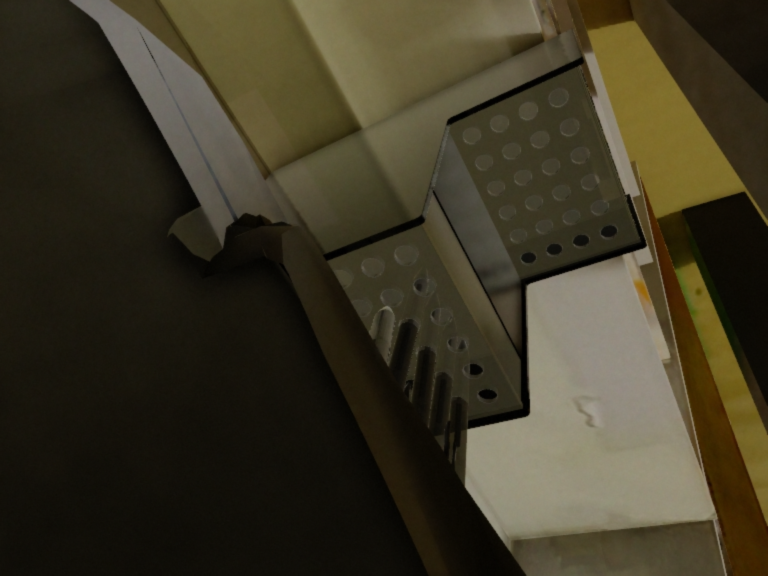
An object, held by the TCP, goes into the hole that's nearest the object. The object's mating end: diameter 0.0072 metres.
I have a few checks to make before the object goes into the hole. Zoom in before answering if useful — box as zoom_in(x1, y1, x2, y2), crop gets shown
zoom_in(330, 260, 430, 360)
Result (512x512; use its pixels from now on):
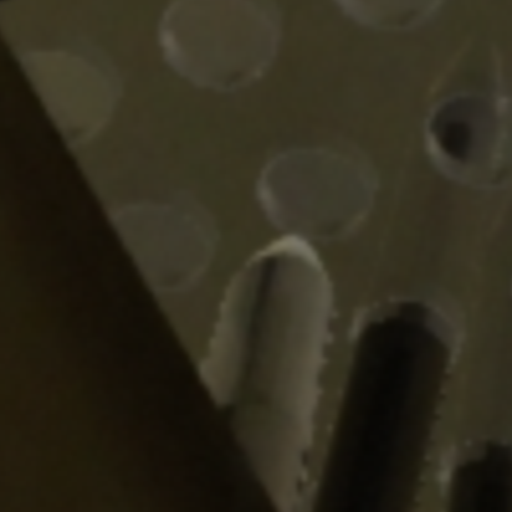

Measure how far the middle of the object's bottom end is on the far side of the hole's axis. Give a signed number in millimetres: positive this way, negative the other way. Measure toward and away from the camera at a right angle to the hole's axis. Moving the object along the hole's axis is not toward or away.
-0.2

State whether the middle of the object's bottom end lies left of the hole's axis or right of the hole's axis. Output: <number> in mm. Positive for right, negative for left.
-0.4

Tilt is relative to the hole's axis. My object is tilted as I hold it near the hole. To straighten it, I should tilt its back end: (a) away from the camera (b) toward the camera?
a

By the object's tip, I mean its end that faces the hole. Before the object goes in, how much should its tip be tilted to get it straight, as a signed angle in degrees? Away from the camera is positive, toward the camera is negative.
-21°

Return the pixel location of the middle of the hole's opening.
(315, 195)

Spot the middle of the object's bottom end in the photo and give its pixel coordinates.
(293, 252)

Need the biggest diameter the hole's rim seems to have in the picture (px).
106 px

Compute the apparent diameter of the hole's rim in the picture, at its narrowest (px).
83 px

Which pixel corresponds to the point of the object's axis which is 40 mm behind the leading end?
(257, 396)

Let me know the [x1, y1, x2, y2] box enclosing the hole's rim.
[262, 152, 367, 238]

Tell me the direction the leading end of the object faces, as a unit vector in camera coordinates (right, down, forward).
[0.08, -0.28, 0.96]

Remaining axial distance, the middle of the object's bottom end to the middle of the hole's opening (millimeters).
9.9 mm

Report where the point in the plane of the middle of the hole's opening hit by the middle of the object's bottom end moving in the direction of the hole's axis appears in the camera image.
(312, 192)
